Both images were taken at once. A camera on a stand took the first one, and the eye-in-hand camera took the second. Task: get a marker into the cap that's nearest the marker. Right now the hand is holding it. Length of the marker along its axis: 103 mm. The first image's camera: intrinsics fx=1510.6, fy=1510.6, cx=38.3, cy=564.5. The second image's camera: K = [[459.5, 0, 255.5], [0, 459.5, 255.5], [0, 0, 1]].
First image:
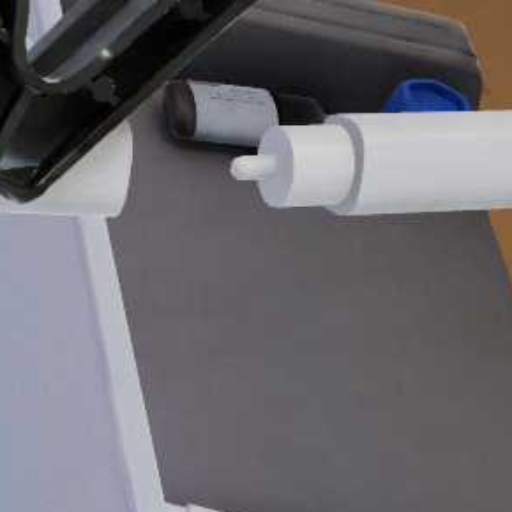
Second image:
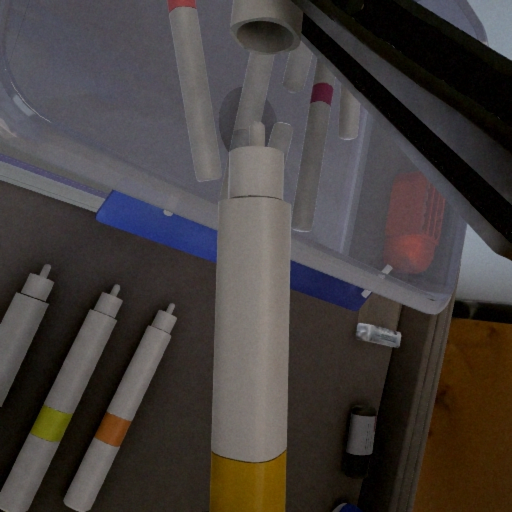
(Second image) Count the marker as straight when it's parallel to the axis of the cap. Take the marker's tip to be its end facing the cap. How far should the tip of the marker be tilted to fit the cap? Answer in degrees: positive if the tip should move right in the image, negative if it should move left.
+5°
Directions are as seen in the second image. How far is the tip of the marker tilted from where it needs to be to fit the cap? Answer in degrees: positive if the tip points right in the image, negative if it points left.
-5°
